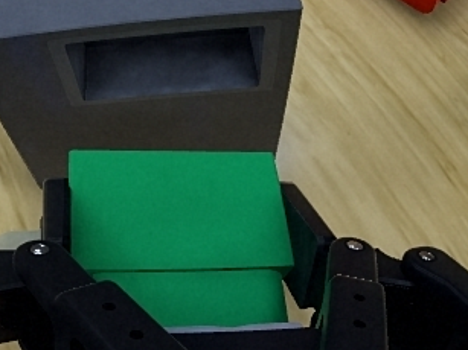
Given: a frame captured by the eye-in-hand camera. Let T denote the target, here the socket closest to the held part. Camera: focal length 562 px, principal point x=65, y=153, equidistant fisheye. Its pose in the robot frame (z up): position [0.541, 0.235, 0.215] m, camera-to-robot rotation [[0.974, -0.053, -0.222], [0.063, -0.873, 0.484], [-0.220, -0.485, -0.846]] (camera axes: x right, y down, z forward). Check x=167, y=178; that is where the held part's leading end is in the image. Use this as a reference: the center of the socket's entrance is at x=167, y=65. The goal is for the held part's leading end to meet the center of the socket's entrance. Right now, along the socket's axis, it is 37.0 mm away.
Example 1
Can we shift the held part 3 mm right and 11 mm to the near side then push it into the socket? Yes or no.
No. Tilt the held part's tail end 2.6 deg left and 4.2 deg to the far side, pivoting on its leading end. Roll it 13.0 deg counterclockwise, as seen from its tail end. Then make that move, and guide it straight in.

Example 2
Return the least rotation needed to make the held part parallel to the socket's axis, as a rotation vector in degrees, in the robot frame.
[4, 0, -3]

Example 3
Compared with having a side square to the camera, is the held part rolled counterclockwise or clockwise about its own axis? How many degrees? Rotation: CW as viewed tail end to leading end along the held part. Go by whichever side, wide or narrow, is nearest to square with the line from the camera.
12.2 deg clockwise

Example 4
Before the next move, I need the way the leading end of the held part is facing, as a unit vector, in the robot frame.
[-0.07, 0.99, -0.07]

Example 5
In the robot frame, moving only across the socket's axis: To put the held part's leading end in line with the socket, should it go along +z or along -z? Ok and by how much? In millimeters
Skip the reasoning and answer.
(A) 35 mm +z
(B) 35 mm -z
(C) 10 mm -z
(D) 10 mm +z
D

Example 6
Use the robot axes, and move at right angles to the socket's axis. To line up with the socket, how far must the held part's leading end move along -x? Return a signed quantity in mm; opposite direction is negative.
-3
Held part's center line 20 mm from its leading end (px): x=172, y=234
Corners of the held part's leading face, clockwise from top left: x=69, y=149, x=274, y=151, x=246, y=201, x=67, y=201
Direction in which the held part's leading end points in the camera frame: [0.01, -0.83, 0.56]
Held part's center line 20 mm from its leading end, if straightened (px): x=169, y=236
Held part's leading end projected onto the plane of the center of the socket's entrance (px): x=161, y=84
